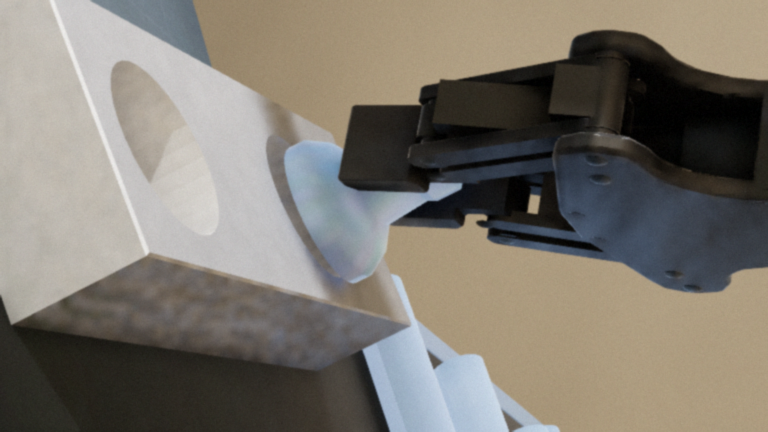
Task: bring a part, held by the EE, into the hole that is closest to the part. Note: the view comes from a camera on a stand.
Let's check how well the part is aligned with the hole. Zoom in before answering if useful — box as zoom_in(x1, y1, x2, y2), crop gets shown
zoom_in(160, 50, 500, 390)
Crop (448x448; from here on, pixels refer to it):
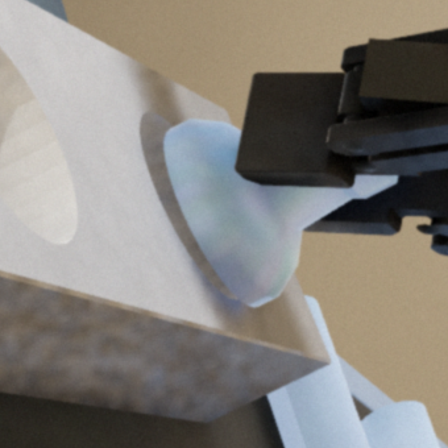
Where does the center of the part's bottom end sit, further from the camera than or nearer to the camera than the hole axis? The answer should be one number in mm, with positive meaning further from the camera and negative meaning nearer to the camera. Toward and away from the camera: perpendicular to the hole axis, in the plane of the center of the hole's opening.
-1.1
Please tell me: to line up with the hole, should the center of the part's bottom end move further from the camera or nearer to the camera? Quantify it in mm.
1.1 mm further
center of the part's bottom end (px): (214, 217)
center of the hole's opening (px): (194, 205)
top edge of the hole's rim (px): (146, 111)
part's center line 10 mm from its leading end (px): (263, 193)
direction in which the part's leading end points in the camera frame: [-0.87, 0.43, 0.23]
